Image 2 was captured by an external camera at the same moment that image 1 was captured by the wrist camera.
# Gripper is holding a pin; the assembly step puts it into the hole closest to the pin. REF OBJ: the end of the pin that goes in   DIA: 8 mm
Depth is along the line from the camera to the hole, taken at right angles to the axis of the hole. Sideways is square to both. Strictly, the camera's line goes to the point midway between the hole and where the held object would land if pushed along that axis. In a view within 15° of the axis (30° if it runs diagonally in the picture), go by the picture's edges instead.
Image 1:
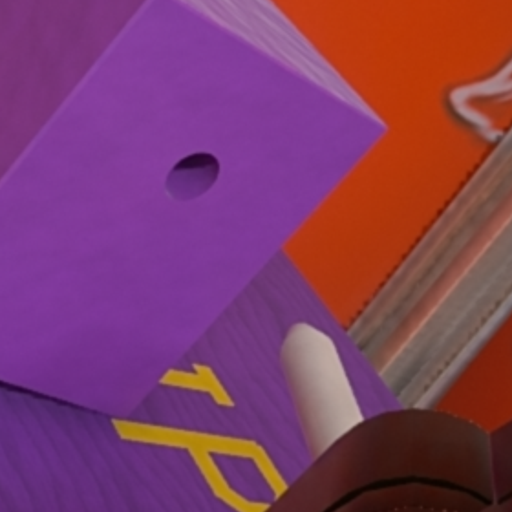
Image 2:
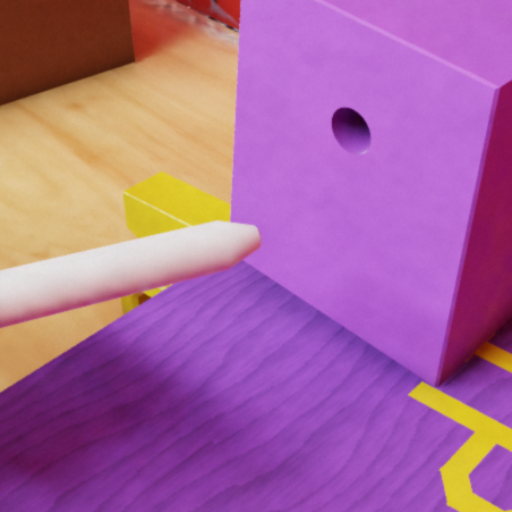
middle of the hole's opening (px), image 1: [192, 176]
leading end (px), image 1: [299, 333]
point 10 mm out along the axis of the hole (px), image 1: [221, 216]
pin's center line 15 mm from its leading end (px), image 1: [319, 389]
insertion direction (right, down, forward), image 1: [-0.39, -0.61, 0.69]
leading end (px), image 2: [258, 236]
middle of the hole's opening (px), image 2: [351, 131]
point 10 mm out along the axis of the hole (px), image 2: [314, 152]
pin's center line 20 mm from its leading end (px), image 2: [133, 266]
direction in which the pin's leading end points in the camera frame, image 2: [0.86, -0.17, 0.49]
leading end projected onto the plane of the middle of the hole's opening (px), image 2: [376, 161]
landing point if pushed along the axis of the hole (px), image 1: [205, 205]

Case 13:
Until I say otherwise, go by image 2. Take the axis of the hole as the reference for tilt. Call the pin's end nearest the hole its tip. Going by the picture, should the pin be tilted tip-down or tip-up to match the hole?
tip-up

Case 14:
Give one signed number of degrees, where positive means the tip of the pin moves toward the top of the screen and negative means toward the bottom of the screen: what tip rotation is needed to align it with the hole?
18

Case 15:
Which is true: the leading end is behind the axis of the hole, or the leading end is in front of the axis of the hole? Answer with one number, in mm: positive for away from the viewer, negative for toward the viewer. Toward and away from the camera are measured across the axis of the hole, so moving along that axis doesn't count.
-1.8

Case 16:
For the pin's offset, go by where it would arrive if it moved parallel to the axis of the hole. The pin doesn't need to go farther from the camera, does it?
Yes, it does.

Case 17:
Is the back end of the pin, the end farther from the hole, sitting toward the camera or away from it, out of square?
Away from it

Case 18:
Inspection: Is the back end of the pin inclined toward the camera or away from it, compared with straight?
The back end is inclined 17° away from the camera.
